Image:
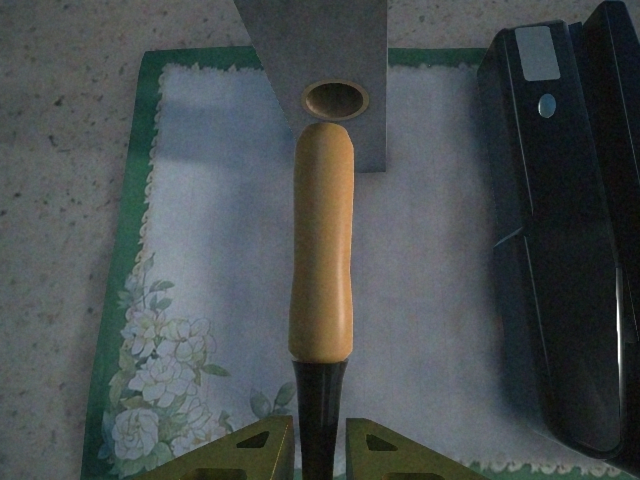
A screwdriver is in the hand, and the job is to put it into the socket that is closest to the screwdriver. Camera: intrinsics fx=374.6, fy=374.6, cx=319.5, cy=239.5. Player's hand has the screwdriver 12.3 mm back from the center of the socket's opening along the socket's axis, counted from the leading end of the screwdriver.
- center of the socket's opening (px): [334, 101]
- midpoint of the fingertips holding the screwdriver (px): [319, 435]
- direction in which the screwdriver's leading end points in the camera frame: [0.02, -0.99, 0.16]
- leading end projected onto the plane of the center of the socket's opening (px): [325, 86]

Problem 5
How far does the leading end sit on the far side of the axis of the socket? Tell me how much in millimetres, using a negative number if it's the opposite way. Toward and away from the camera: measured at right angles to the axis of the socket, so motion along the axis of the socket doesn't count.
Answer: -6.4

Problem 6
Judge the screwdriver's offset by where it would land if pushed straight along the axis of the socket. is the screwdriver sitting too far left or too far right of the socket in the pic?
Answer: too far left

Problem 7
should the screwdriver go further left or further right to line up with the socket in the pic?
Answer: further right

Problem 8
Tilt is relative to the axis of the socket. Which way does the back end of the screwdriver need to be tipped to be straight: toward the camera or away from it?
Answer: The back end needs to be tipped toward the camera.

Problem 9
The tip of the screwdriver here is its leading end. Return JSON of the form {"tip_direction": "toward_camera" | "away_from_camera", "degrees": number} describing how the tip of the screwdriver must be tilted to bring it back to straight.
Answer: {"tip_direction": "away_from_camera", "degrees": 5}

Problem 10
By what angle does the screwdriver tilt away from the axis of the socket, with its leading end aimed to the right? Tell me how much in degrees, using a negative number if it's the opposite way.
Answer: -1

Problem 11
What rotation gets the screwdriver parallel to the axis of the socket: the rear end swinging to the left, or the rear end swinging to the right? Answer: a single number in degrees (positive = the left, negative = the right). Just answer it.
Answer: 1
